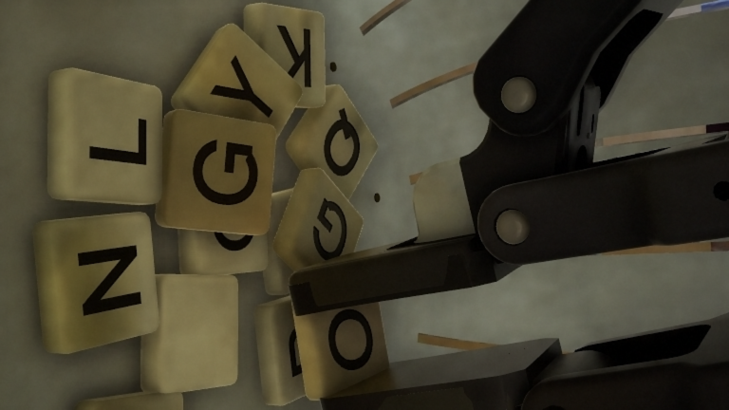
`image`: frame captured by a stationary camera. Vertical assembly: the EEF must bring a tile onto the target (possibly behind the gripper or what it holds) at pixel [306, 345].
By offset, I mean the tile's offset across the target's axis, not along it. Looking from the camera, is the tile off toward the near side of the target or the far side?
Near side
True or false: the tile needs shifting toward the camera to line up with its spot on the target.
False
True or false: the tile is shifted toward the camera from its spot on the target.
True
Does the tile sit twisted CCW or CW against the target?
It sits twisted 4° CW.
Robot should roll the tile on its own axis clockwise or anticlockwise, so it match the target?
anticlockwise
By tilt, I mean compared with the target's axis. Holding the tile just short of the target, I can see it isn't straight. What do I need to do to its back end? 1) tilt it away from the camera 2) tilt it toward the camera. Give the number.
1
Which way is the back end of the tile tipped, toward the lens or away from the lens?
Toward the lens
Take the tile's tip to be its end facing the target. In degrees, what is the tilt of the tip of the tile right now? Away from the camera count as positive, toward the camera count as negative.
+11°
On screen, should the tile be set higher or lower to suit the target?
lower
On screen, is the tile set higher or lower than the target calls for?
higher
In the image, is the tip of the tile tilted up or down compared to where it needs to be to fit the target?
down
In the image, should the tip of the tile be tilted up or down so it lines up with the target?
up
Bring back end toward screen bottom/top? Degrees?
Toward screen bottom, 6°
